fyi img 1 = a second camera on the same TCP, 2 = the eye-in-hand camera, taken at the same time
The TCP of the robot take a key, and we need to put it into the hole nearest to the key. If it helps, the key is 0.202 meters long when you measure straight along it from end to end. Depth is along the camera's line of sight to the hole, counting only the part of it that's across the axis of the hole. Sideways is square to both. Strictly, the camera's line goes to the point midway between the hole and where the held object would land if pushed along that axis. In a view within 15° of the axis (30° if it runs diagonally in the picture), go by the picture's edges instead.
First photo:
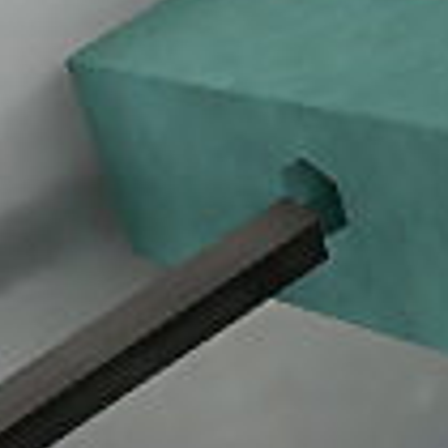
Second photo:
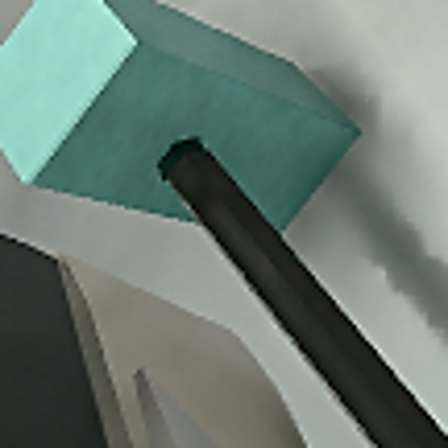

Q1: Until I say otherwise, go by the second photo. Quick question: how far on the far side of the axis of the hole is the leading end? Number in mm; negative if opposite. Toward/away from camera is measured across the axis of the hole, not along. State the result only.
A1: -2.7
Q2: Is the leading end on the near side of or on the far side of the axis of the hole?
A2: Near side
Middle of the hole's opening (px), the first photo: (314, 197)
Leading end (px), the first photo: (298, 232)
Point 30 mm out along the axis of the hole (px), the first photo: (91, 343)
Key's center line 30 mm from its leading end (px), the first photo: (73, 382)
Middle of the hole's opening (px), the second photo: (181, 158)
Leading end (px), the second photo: (190, 170)
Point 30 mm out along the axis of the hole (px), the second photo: (287, 288)
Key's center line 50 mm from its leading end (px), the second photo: (389, 416)
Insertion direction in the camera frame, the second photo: [-0.55, -0.51, 0.66]
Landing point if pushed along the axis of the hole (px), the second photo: (175, 151)
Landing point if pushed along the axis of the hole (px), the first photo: (333, 209)
